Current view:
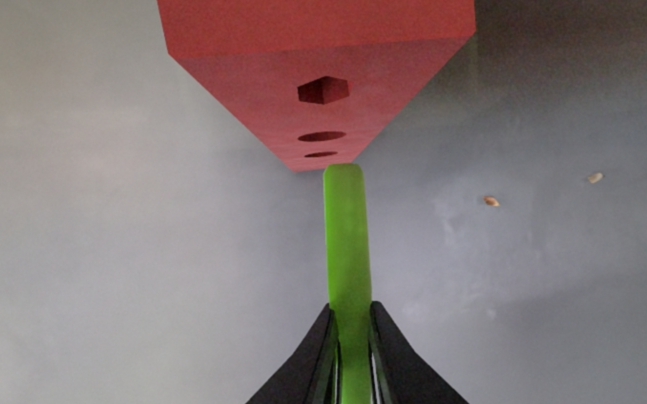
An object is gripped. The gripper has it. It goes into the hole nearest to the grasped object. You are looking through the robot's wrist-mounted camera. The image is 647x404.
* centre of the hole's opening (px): (322, 136)
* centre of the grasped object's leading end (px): (343, 165)
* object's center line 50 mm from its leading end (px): (350, 292)
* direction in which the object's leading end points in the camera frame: [-0.06, -1.00, -0.06]
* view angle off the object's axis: 80.2°
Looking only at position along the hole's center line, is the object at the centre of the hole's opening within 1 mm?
no
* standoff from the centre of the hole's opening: 13.8 mm
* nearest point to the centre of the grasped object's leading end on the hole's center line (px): (327, 170)
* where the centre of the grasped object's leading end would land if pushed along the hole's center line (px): (338, 128)
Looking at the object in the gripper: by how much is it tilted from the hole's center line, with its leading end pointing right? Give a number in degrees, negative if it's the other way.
4.7
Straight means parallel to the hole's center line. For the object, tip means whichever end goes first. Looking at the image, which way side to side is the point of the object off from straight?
Right
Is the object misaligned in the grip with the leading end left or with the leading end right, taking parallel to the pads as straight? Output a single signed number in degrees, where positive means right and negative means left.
0.5
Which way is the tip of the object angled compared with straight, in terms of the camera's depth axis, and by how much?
Away from the camera, 3.0°
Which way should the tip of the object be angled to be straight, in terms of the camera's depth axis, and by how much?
Toward the camera, 3.0°
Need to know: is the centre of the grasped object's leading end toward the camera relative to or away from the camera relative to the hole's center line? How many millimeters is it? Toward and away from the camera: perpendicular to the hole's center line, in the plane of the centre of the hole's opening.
toward, 9.6 mm
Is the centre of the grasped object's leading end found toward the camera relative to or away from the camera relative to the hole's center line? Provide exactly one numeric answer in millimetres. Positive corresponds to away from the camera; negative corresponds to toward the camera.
-9.6
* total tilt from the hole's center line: 5.6°
